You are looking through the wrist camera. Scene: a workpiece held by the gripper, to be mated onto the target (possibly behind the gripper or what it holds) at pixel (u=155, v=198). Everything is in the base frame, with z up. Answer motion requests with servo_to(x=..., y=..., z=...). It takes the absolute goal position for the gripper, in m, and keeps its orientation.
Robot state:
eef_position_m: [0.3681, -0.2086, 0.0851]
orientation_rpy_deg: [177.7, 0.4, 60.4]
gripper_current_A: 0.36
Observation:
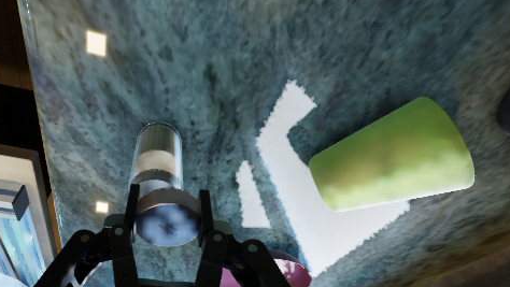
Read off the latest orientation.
[177.7, 0.4, 60.4]

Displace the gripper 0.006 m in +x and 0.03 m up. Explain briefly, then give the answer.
Now at [0.3681, -0.2086, 0.0851]
Move by [0.0060, 0.0000, 0.0300]
x: 0.3681 + 0.0060 = 0.3741
y: -0.2086 + 0.0000 = -0.2086
z: 0.0851 + 0.0300 = 0.1151
Answer: servo_to(x=0.3741, y=-0.2086, z=0.1151)

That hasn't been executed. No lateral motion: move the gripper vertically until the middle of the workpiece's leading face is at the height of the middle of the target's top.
servo_to(x=0.3681, y=-0.2086, z=0.0664)
